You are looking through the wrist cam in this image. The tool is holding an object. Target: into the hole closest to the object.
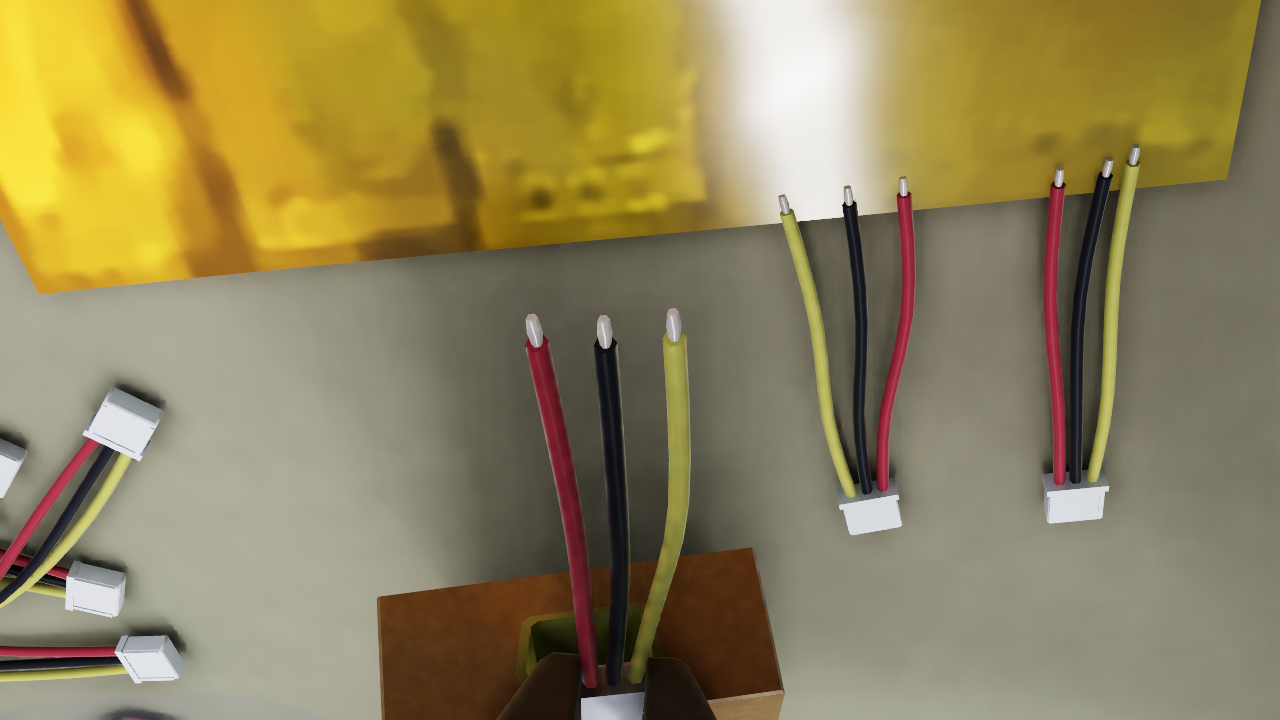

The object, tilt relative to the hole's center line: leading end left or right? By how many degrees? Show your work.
Leading end at [610, 710]
50 mm back along its center line: [644, 350]
If it were straight, that would be at [592, 403]
The difference has a component of 57.3 px right
At about 18.01 px/mm, that's 57.3 / 18.01 = 3.2 mm
Its tail end leans asin(3.2 / 50) = 4° that way, so its leading end points left
=> 4 deg left

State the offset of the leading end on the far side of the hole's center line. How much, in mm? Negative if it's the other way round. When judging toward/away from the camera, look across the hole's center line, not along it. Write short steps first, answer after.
Leading end at [610, 710], hole at [587, 648]
Gap along the axis ≈ 0.4 mm
Pushed straight in, it lands at [610, 712]
Its miss has a component of 65.4 px closer to the camera
Scale that way ≈ 11.13 px/mm
Offset = 65.4 / 11.13 = 5.9 mm
=> -5.9

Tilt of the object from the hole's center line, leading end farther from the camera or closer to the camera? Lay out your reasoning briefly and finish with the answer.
If it were straight, the object would be seen about 19° from end-on
It's seen about 23° from end-on
Its tail end leans 23 - 19 = 4° farther from the camera, so its leading end points closer to the camera
=> Closer
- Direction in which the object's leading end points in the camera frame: [-0.06, 0.61, 0.79]
